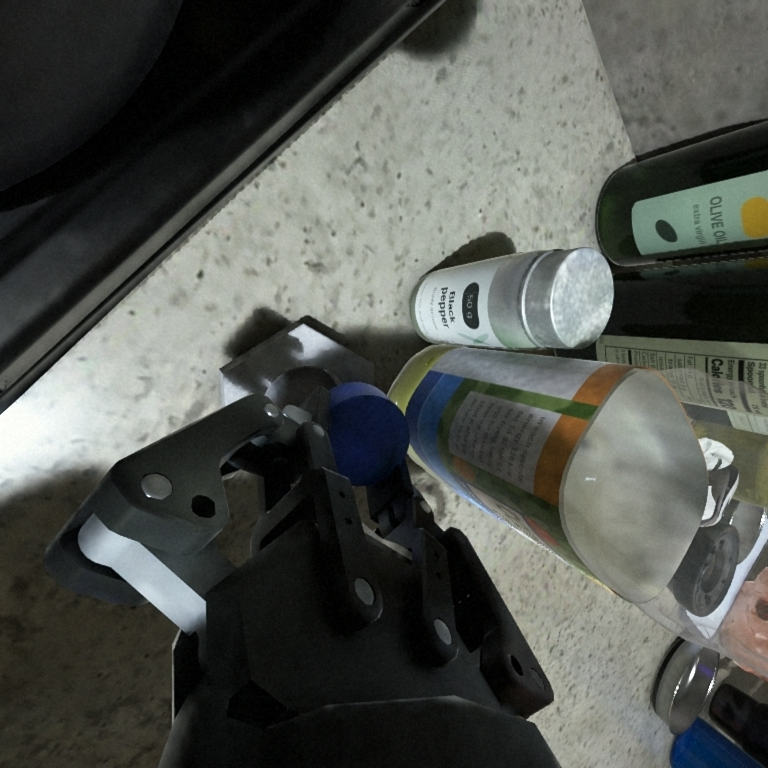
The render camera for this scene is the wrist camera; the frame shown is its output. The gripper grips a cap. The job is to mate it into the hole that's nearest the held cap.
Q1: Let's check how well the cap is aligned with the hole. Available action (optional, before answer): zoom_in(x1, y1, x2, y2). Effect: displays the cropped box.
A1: zoom_in(260, 310, 490, 540)
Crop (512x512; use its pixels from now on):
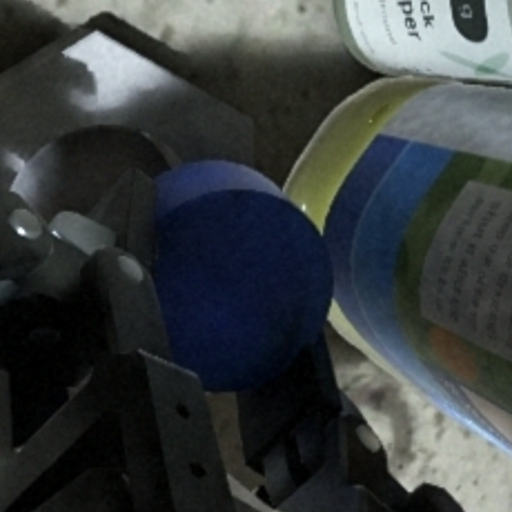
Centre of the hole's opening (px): (105, 225)
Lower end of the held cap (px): (207, 251)
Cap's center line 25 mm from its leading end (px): (231, 294)
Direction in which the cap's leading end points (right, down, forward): [-0.27, -0.24, 0.93]
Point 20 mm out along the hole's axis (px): (133, 247)
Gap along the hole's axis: 18.5 mm
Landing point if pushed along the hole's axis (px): (176, 231)
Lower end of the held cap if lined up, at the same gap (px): (131, 245)
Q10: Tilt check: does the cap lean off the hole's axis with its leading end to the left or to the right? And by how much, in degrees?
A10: Right, 13 degrees
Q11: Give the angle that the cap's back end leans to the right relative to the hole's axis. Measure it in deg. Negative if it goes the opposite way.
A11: -13
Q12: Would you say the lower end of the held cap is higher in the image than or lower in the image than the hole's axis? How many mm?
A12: Lower, 3.7 mm
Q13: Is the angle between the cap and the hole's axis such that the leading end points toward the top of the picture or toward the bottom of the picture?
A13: Up
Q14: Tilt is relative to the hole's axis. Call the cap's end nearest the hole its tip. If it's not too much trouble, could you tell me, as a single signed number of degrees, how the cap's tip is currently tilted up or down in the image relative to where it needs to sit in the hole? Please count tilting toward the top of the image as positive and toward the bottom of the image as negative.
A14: +3°
